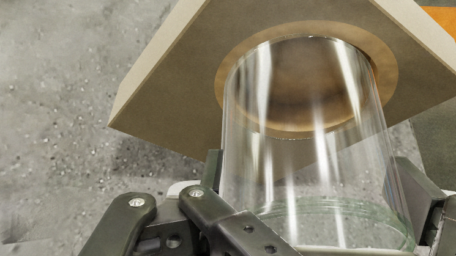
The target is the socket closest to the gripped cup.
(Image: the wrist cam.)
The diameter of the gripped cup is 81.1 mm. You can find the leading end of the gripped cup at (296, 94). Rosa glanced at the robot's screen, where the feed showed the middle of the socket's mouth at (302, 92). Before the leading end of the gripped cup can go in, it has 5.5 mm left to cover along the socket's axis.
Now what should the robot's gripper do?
Tilt the gripped cup's back end 6° away from the camera, pivoting on its leading end. Move the gripped cup 3.4 mm right and 5.5 mm away from the camera. Then push it straight in.
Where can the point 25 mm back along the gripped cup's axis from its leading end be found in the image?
(299, 128)
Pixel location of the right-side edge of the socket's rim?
(378, 85)
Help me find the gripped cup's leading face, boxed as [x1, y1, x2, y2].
[224, 31, 373, 139]
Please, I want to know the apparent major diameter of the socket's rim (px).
149
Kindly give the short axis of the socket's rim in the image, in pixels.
94
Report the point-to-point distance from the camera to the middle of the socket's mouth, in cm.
20.5 cm
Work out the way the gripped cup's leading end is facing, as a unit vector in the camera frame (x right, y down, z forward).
[0.05, -0.77, 0.63]
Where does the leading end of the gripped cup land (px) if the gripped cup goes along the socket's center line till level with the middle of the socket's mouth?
(296, 86)
